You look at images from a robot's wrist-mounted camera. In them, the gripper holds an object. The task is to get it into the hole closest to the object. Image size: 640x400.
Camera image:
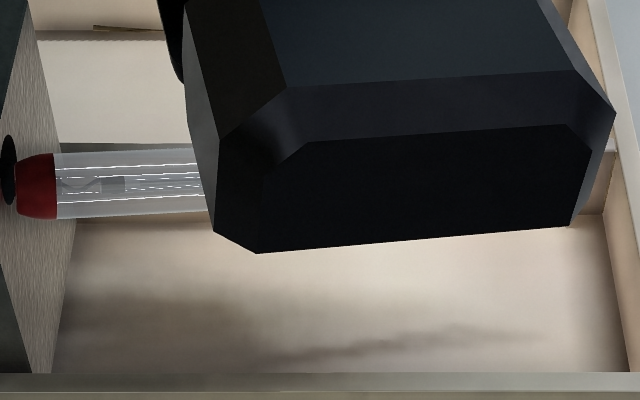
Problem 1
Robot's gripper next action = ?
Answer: Tilt the object's tail end 2 degrees toward the bottom of the picture and 15 degrees toward the viewer, pivoting on its leading end. Shift the object 4 mm toward the top of the picture and 6 mm away from the viewer. Then guide it straight in.
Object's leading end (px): [15, 188]
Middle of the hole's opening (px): [8, 169]
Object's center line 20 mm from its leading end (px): [105, 183]
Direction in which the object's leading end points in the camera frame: [-0.97, 0.05, -0.24]
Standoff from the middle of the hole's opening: 3 mm
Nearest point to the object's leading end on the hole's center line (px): [21, 169]
